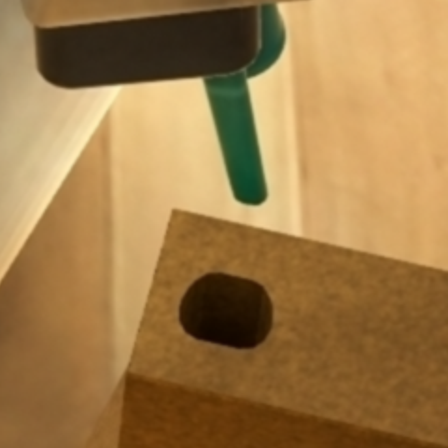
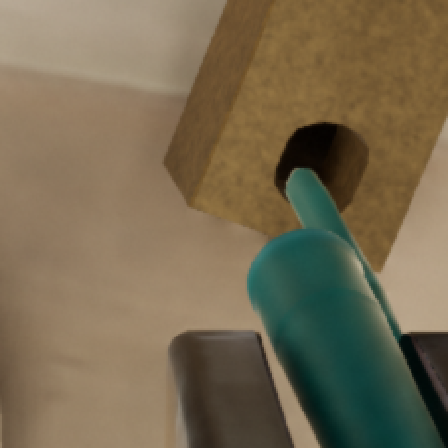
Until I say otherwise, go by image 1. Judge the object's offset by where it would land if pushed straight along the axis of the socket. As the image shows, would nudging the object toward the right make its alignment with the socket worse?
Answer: Yes
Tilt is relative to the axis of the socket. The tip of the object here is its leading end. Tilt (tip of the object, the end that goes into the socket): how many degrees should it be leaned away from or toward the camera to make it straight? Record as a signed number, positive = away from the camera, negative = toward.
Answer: -3°
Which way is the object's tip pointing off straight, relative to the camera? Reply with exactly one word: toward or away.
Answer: away
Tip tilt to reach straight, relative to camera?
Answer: 3° toward the camera.
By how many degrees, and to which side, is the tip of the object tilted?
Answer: 10° to the right
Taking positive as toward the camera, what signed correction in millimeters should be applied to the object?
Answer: +6 mm
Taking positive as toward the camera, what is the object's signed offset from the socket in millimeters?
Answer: -6 mm
